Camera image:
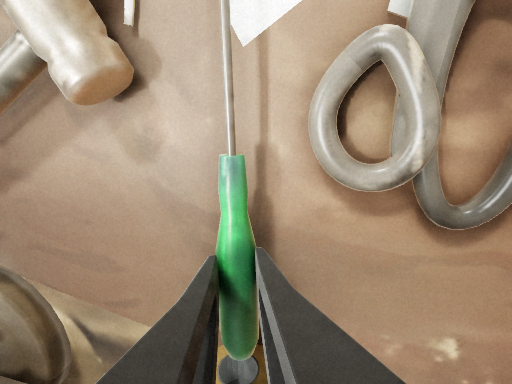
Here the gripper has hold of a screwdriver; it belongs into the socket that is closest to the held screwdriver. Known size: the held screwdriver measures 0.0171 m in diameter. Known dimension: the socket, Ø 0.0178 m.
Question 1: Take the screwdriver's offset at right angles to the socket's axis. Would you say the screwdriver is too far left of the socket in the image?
No
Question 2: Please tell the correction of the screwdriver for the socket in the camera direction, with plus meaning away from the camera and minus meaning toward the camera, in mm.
-2 mm
